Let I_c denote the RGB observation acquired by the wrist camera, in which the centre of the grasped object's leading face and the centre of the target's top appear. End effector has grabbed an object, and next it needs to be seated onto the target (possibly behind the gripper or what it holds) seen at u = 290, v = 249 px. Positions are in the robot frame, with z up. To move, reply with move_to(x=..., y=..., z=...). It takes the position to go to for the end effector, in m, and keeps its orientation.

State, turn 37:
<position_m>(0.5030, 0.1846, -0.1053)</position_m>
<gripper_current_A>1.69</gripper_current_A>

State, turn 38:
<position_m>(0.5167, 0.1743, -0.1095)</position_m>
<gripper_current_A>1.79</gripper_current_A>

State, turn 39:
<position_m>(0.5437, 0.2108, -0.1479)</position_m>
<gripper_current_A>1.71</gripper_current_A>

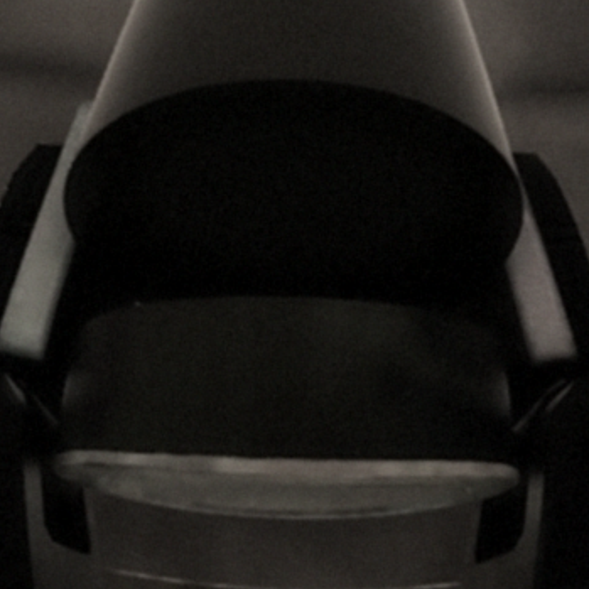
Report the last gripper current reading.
1.71 A

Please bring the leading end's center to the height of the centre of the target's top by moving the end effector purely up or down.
move_to(x=0.5437, y=0.2108, z=-0.1553)

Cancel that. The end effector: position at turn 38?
(0.5167, 0.1743, -0.1095)

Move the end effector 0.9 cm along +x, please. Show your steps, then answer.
Now at (0.5437, 0.2108, -0.1479)
Move by (0.0090, 0.0000, 0.0000)
x: 0.5437 + 0.0090 = 0.5527
y: 0.2108 + 0.0000 = 0.2108
z: -0.1479 + 0.0000 = -0.1479
Answer: move_to(x=0.5527, y=0.2108, z=-0.1479)
